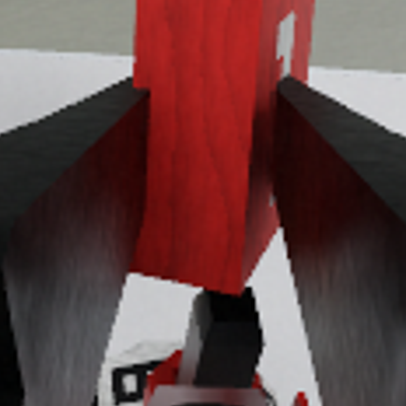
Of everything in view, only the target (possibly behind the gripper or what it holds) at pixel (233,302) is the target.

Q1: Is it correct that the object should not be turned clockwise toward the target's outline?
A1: Yes

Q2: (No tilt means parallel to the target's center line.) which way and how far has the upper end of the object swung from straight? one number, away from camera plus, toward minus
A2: +16°

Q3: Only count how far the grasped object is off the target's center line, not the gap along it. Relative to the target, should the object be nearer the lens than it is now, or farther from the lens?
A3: Nearer

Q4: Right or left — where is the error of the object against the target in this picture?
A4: Left

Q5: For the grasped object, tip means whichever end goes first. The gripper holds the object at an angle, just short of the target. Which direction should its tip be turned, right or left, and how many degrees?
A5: Left, 8 degrees

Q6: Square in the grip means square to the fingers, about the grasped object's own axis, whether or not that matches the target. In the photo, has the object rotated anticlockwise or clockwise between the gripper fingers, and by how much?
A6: It has rotated 17° clockwise between the fingers.
